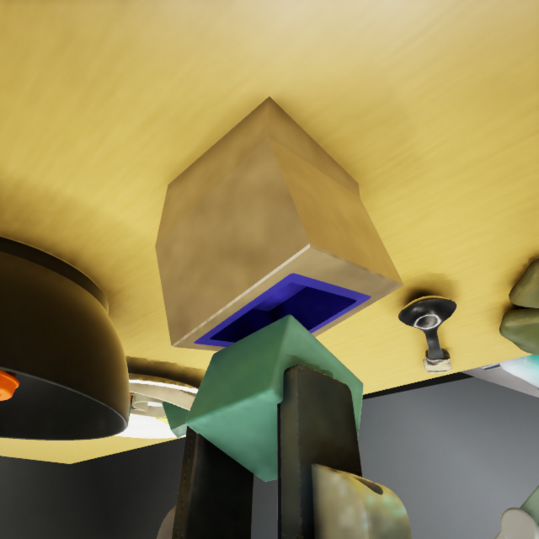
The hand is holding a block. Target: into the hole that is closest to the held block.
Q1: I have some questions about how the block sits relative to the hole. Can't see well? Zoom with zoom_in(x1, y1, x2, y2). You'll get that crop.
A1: zoom_in(90, 190, 390, 490)
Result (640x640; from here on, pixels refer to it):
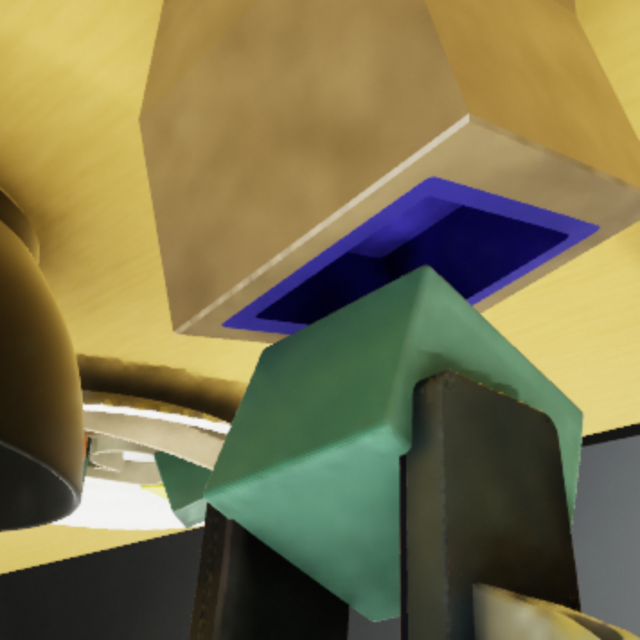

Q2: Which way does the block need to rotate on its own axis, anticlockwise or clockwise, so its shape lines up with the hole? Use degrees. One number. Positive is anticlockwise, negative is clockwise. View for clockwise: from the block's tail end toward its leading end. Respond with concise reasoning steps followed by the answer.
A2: Across its leading end, its midline runs from (339, 305) to (489, 438)
Matched to the hole, that would run from (340, 305) to (489, 438)
So it's rolled about 0°
Final answer: 0

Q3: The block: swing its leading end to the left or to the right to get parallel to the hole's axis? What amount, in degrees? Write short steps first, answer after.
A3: Leading end at (417, 374)
20 mm back along its center line: (386, 494)
If it were straight, that would be at (459, 513)
The difference has a component of 62.8 px to the left
At about 7.54 px/mm, that's 62.8 / 7.54 = 8.3 mm
Its tail end leans asin(8.3 / 20) = 25° that way, so its leading end points to the right
Final answer: Left, 25 degrees

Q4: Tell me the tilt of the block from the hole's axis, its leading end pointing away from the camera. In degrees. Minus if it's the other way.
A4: 26
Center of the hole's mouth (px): (416, 275)
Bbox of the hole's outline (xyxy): [252, 191, 572, 336]
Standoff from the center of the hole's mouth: 14.9 mm
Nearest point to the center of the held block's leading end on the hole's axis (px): (445, 365)
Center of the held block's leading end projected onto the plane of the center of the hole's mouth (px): (390, 284)
